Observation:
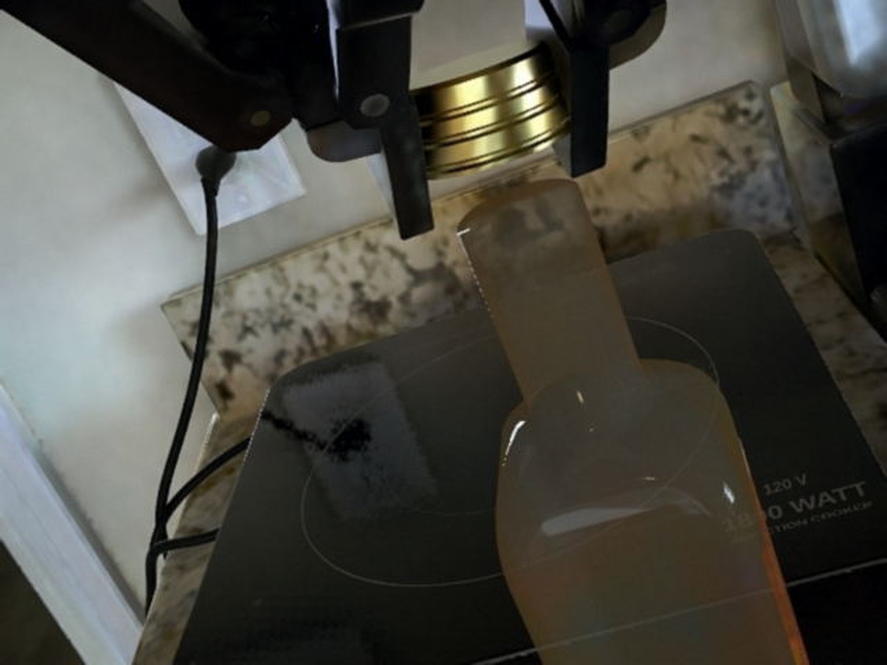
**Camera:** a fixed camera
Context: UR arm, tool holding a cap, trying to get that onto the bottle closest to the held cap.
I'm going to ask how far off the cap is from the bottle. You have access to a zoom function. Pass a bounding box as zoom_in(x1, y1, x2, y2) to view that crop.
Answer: zoom_in(350, 20, 620, 290)
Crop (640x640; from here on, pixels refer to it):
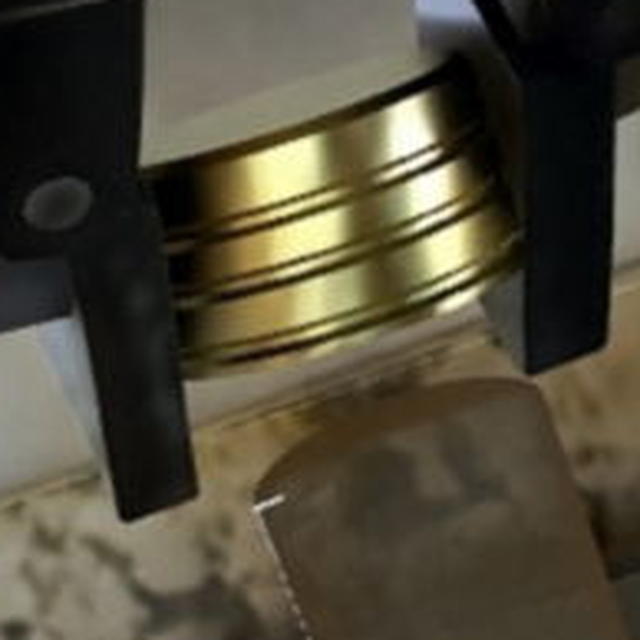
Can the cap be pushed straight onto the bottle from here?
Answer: Not yet. Swing the cap's upper end 3 degrees left and 7 degrees to the near side, pivoting on its lower end. Then push it straight on.
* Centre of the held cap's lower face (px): (343, 311)
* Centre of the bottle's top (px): (398, 448)
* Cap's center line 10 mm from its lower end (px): (305, 189)
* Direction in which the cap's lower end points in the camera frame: [0.31, 0.90, 0.32]
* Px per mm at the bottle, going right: 12.5
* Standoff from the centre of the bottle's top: 12.2 mm
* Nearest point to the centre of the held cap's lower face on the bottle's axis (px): (347, 311)
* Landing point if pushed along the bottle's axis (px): (394, 448)
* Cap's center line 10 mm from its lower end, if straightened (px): (299, 194)
